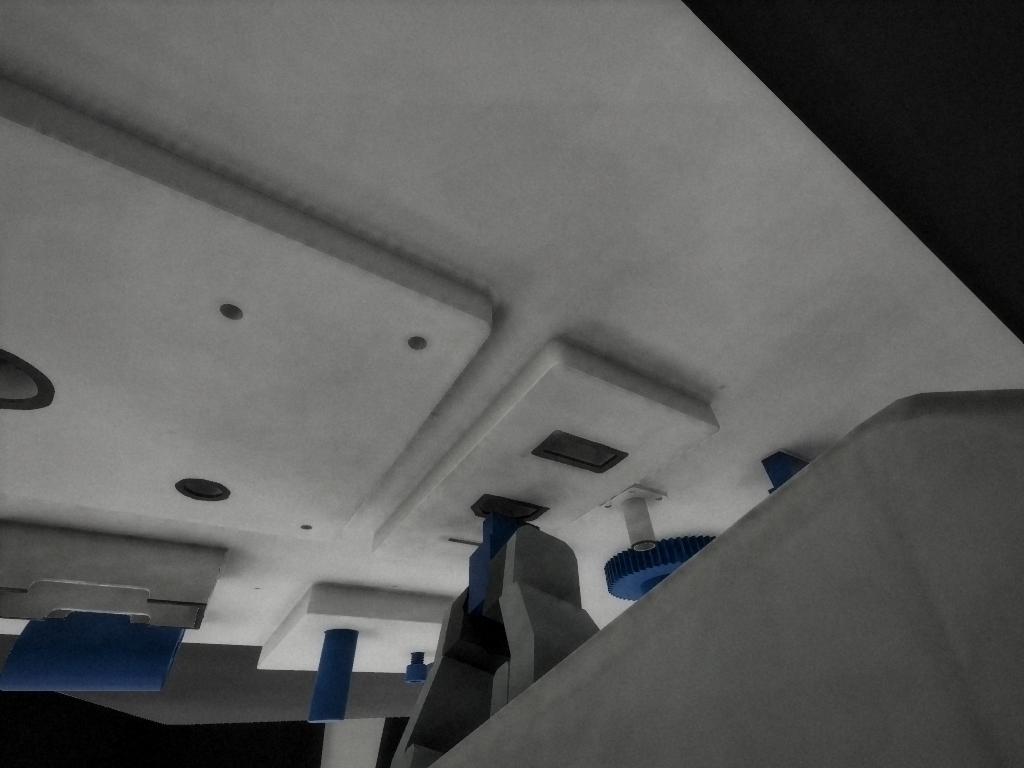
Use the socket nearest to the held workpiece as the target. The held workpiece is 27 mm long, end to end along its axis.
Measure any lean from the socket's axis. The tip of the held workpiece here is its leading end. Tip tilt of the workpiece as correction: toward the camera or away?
As correction, the tip should be tilted 15° toward the camera.

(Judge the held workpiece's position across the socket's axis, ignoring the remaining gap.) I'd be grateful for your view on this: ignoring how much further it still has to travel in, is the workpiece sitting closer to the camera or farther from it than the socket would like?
farther

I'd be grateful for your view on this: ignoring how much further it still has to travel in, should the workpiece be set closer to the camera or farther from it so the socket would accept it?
closer

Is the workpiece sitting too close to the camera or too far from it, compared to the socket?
Too far

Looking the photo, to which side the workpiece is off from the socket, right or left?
Right

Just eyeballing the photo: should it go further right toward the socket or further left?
It should go further left.

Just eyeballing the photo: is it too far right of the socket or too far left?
It's too far right.
